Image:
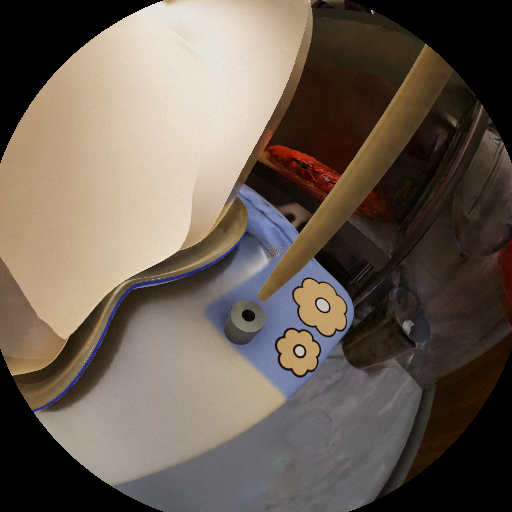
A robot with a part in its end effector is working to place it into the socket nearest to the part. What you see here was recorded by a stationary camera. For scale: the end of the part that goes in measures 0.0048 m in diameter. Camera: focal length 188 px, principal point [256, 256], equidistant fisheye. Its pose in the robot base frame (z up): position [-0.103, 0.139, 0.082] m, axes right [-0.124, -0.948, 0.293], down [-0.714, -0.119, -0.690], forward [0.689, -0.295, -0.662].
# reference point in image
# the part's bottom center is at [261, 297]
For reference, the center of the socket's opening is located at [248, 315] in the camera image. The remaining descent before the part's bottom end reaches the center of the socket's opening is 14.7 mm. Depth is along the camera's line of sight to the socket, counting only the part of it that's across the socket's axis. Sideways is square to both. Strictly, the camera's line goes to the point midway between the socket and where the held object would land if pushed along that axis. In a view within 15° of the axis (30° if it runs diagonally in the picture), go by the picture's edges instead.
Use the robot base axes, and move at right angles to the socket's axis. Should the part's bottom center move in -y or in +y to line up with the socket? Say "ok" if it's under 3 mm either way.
ok
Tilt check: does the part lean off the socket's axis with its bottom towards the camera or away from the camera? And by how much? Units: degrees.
4° away
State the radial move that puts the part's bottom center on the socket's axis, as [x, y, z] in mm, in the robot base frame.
[0.4, 0.6, 0.0]
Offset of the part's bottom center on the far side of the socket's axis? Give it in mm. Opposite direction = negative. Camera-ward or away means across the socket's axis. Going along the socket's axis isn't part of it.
0.0
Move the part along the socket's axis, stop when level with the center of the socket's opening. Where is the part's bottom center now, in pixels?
[249, 316]
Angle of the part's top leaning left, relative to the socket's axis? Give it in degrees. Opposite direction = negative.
-6
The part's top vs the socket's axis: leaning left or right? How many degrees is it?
6° right
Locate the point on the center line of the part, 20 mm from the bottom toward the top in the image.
[290, 264]
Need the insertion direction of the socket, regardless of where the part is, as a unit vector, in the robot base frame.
[0.00, 0.00, -1.00]
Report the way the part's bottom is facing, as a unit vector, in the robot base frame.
[0.12, 0.06, -0.99]
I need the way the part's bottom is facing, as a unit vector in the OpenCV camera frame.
[-0.36, 0.59, 0.72]
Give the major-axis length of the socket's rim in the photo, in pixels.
14
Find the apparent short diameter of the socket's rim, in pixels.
12
